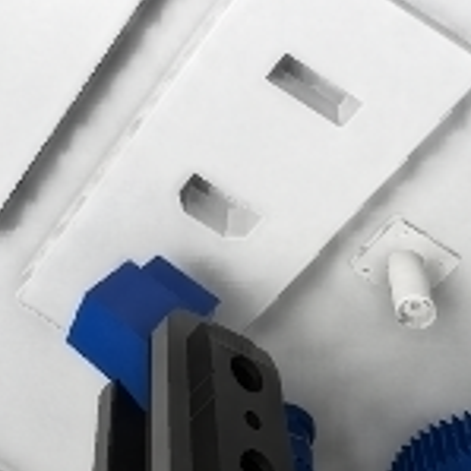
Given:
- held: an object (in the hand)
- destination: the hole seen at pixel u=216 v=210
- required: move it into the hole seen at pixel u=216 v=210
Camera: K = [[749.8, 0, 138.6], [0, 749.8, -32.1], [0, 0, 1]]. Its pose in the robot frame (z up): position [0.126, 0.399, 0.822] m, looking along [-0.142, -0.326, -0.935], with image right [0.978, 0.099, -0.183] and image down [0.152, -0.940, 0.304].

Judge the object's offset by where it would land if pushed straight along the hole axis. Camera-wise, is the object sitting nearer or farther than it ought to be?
farther
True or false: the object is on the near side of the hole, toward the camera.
False
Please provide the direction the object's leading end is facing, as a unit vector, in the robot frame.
[0.37, -0.17, -0.91]
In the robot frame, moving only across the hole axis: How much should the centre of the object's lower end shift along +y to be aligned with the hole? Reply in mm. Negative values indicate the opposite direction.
12.1
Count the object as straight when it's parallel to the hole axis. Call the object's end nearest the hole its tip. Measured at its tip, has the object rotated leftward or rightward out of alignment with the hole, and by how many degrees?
Rightward, 22°
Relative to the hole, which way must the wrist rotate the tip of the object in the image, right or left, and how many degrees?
Left, 22 degrees
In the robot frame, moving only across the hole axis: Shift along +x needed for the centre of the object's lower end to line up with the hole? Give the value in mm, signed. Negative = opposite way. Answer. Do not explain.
4.7
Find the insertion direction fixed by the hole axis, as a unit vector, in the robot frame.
[0.00, 0.00, -1.00]
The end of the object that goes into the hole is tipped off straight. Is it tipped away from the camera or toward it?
away
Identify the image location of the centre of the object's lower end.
[182, 291]
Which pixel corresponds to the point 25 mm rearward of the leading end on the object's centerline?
[120, 348]
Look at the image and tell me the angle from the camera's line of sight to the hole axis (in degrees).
36°
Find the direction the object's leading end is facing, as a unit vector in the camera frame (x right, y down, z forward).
[0.51, -0.06, 0.86]
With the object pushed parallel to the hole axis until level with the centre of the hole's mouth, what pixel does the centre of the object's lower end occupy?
[189, 250]
